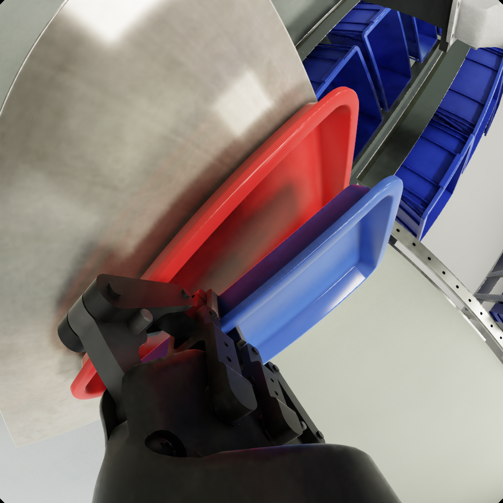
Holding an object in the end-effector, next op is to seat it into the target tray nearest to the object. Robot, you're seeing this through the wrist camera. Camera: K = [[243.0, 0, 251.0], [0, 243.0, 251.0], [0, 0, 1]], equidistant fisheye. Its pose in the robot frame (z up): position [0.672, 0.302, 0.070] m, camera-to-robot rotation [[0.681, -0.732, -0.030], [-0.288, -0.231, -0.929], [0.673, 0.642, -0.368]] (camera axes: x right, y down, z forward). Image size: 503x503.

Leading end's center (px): [267, 310]
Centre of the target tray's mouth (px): [245, 289]
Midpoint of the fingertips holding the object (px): [209, 311]
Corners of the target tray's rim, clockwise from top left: [352, 93], [340, 218], [201, 363], [74, 402]
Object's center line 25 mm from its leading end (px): [281, 328]
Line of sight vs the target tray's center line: 74°
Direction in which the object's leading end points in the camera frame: [-0.55, -0.68, 0.49]
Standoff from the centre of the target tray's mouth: 30.6 mm
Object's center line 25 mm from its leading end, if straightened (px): [284, 327]
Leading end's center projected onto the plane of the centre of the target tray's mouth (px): [248, 290]
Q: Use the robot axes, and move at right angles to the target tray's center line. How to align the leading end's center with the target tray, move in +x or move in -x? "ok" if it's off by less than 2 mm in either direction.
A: ok
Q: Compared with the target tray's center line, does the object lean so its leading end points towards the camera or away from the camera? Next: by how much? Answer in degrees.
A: Away, 7°
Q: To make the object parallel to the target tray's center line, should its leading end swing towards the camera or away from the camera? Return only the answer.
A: Towards
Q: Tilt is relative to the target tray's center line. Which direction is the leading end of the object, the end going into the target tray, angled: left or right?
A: right
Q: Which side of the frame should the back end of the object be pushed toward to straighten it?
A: Right
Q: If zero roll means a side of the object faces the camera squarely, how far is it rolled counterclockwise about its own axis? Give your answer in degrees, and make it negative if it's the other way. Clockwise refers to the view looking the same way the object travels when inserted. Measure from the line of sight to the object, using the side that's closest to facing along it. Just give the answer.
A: +10
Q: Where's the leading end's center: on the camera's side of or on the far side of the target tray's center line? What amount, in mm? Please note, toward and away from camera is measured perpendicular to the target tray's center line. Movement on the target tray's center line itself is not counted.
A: Can't tell exactly from this view: probably between 6.0 mm to the far side and 22.0 mm to the far side. A closer look or another angle would help.
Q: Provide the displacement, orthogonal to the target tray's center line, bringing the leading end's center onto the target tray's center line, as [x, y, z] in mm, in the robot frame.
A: [0.4, 11.0, 0.0]
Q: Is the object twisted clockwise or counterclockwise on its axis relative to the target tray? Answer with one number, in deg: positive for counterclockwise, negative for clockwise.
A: -1
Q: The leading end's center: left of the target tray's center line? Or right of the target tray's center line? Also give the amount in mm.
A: Right, 1.5 mm
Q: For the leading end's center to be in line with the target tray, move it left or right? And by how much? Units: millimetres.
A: Left, 1.5 mm
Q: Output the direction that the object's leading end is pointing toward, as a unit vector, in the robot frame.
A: [0.11, -0.14, -0.98]
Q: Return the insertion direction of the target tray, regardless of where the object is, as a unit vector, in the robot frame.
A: [0.00, 0.00, -1.00]
